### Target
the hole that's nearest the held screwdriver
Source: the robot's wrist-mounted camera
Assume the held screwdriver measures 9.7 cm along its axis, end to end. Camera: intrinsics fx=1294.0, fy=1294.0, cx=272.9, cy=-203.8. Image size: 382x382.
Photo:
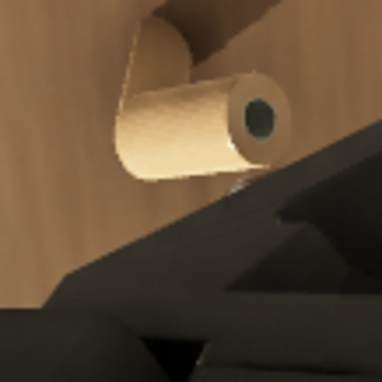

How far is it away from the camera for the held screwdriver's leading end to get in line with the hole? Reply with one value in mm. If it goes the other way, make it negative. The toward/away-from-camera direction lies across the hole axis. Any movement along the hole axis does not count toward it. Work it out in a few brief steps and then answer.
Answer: Leading end at (224, 202), hole at (259, 119)
Gap along the axis ≈ 0.8 mm
Pushed straight in, it lands at (220, 202)
Its miss has a component of 48.0 px closer to the camera
Scale that way ≈ 5.58 px/mm
Offset = 48.0 / 5.58 = 8.6 mm
Answer: 8.6
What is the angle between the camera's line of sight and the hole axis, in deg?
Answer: 44
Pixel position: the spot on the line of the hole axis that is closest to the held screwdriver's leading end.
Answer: (263, 118)
